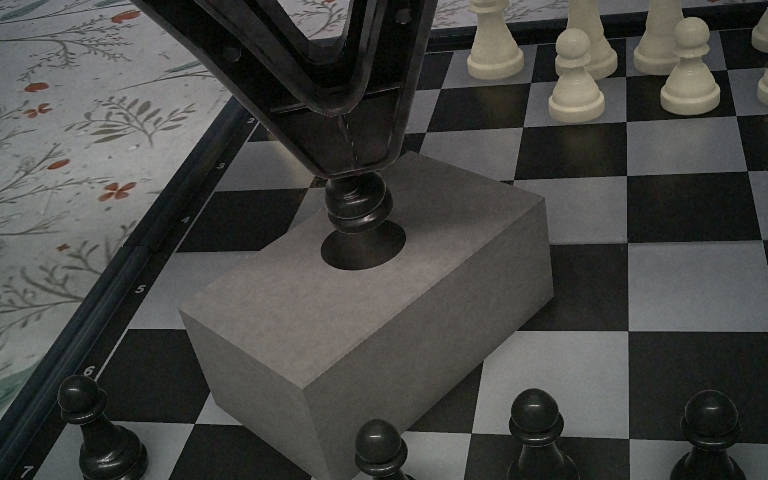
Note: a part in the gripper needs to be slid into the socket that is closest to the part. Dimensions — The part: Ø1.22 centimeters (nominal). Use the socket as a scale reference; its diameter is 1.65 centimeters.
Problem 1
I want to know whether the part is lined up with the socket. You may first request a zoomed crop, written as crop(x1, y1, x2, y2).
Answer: crop(320, 140, 530, 350)
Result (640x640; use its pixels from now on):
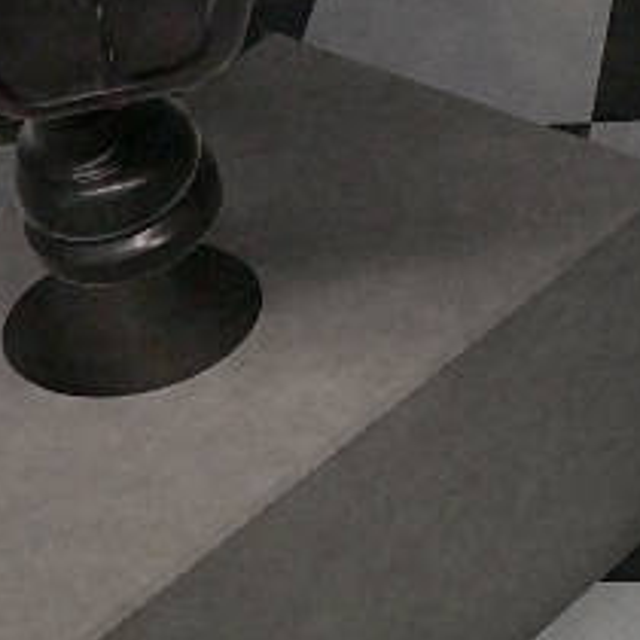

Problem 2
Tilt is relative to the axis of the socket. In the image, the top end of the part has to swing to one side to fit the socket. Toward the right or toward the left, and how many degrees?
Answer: Toward the right, 8°

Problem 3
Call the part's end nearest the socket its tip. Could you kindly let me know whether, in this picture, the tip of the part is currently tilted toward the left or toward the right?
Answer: The tip is tilted toward the right.

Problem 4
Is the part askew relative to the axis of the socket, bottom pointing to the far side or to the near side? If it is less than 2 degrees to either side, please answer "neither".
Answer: far side

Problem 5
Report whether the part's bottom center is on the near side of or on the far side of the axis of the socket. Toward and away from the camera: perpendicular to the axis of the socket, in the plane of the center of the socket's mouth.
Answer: near side

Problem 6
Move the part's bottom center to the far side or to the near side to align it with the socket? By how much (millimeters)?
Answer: 1.2 mm to the far side
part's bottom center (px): (130, 219)
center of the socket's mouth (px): (131, 315)
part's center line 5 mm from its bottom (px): (103, 157)
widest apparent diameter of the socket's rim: 265 px
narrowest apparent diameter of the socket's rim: 149 px
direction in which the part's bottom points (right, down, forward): [0.30, 0.71, 0.63]
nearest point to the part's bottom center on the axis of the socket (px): (107, 213)
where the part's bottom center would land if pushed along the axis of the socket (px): (153, 322)
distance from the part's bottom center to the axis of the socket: 1.7 mm
